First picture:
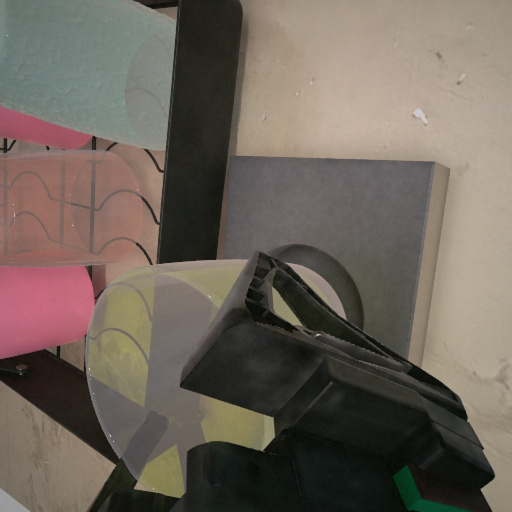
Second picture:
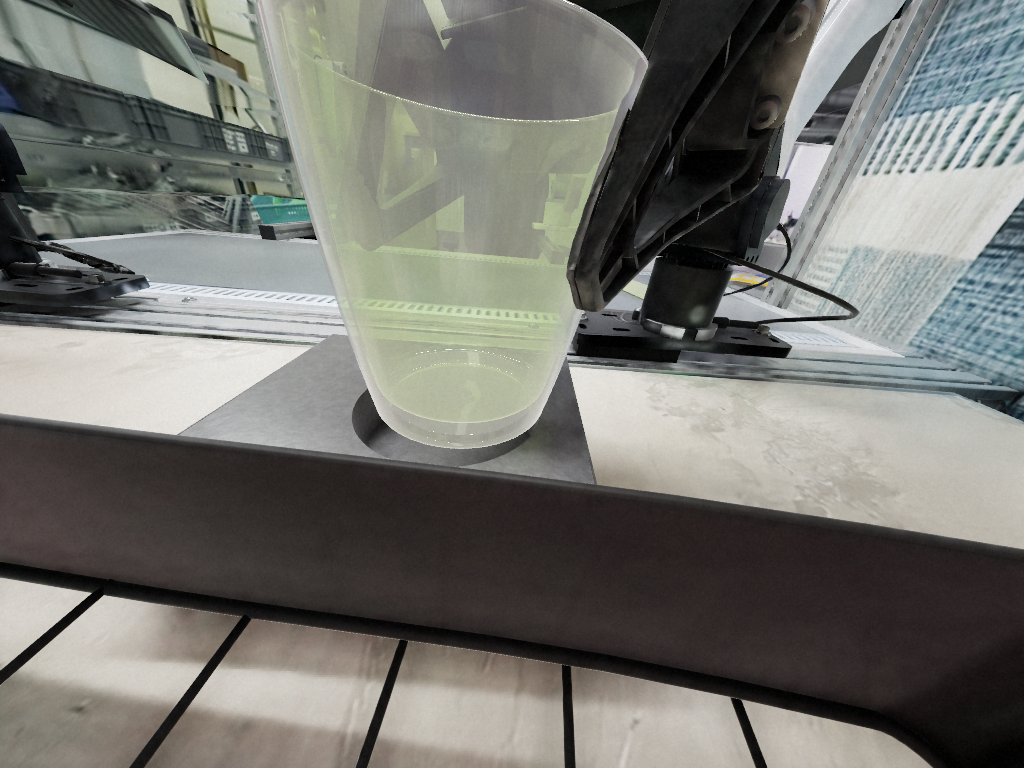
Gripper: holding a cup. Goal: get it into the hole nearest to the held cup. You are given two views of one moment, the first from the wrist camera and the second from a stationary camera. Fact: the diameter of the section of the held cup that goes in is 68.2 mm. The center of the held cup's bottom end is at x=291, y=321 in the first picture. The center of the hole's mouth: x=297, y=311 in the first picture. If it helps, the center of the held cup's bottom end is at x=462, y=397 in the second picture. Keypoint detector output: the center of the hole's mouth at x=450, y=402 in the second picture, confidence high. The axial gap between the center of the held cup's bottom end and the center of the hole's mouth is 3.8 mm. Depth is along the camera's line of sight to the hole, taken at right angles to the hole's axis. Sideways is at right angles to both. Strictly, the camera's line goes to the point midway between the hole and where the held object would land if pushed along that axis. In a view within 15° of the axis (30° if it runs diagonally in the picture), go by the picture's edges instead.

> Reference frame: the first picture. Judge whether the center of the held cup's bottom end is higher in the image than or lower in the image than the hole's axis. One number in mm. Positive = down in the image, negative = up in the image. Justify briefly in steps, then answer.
Leading end at x=291, y=321, hole at x=297, y=311
Gap along the axis ≈ 3.8 mm
Pushed straight in, it lands at x=294, y=319
Its miss has a component of 6.5 px down in the image
Scale that way ≈ 1.96 px/mm
Offset = 6.5 / 1.96 = 3.3 mm
Final answer: +3.3
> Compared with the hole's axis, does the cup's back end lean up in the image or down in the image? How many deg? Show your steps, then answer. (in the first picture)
Leading end at x=291, y=321
50 mm back along its center line: x=235, y=352
If it were straight, that would be at x=234, y=349
The difference has a component of 2.6 px down in the image
At about 2.46 px/mm, that's 2.6 / 2.46 = 1.1 mm
Its back end leans asin(1.1 / 50) = 1° that way, so its leading end points up in the image
Final answer: down, 1°
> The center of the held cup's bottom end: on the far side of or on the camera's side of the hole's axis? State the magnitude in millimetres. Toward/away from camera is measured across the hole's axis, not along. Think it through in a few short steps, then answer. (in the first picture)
The first picture: leading end at x=291, y=321, hole at x=297, y=311
The second picture: leading end at x=462, y=397, hole at x=450, y=402
Let g be the gap along the axis, d the offset away from the first picture's camera, and s the offset downward in the first picture
s ≈ 3.3 mm
In the first picture it looks 5.1 mm out along the axis: 0.5 g + 0.87 d - 0.01 s = 5.1
In the second picture it looks 1.9 mm out along the axis: 0.84 g - 0.51 d + 0.21 s = 1.9
Solving: g = 3.7 mm, d = 3.8 mm
Final answer: far side, 3.8 mm
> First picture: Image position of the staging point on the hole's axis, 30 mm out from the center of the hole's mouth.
x=267, y=325
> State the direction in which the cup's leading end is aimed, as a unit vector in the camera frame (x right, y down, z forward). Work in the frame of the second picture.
[-0.11, 0.87, 0.49]
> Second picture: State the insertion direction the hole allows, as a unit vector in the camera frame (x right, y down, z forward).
[-0.08, 0.87, 0.49]
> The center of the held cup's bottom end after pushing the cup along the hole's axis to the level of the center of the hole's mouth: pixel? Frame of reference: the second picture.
x=462, y=405
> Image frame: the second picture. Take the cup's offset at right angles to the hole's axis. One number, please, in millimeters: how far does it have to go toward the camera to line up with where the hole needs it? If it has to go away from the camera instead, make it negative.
-2.2 mm
